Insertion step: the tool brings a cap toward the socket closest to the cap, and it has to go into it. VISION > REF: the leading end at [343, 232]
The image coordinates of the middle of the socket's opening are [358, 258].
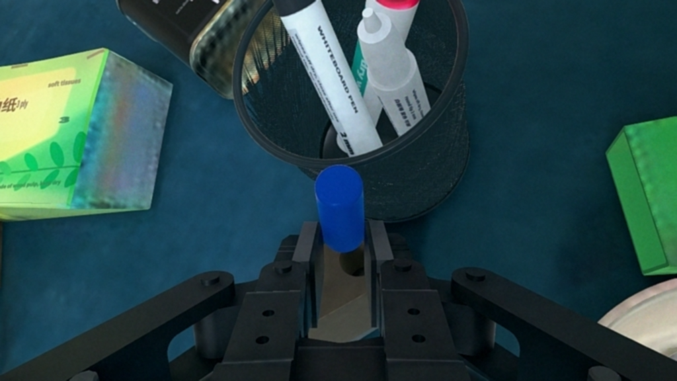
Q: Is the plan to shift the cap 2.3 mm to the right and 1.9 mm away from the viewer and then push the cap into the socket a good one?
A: No. Swing the cap's back end 5° to the left and 14° away from the viewer, pivoting on its leading end. Then make that move, and slide it straight in.
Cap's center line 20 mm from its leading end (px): [341, 212]
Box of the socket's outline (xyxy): [339, 240, 378, 276]
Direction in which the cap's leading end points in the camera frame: [0.04, 0.42, 0.91]
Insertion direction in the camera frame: [0.20, 0.59, 0.78]
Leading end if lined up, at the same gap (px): [347, 226]
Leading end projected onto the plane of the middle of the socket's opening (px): [354, 263]
